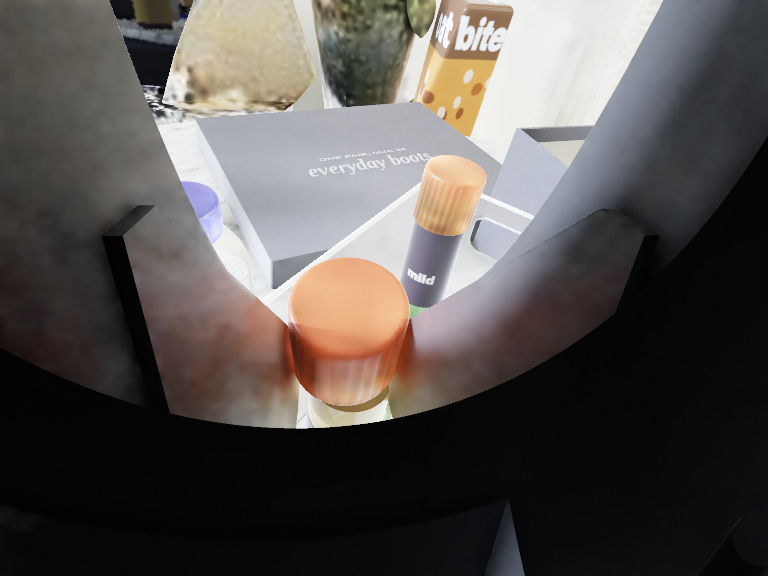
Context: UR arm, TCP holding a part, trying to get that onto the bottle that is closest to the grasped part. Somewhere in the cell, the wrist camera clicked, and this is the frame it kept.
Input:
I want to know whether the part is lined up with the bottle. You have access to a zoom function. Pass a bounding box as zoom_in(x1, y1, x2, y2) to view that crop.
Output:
zoom_in(190, 220, 440, 470)
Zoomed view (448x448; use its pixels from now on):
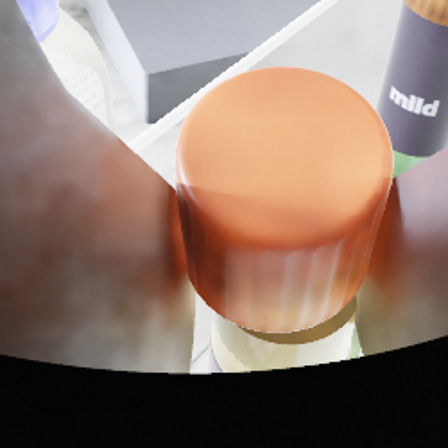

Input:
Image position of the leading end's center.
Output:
[277, 243]

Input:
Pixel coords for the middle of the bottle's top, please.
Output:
[289, 278]

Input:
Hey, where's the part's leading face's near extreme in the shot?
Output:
[265, 333]

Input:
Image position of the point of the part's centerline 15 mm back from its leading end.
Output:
[283, 180]

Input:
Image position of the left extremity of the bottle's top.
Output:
[215, 269]

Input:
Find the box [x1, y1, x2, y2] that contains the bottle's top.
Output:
[216, 220, 362, 344]

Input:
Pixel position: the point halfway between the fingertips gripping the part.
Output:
[265, 236]

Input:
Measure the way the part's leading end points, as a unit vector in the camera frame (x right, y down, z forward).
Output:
[-0.11, 0.59, 0.80]

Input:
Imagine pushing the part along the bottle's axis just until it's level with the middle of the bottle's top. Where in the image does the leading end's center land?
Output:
[272, 292]

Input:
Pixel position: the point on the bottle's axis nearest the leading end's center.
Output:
[296, 229]

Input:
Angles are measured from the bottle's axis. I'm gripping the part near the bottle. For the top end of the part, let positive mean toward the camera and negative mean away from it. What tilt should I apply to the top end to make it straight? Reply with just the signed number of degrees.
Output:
-10

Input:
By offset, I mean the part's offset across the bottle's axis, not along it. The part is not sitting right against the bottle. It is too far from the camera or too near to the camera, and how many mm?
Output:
Too near to the camera, by 3 mm.

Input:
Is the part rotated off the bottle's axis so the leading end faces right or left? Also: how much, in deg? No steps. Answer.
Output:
0°

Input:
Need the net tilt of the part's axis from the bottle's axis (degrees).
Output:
10
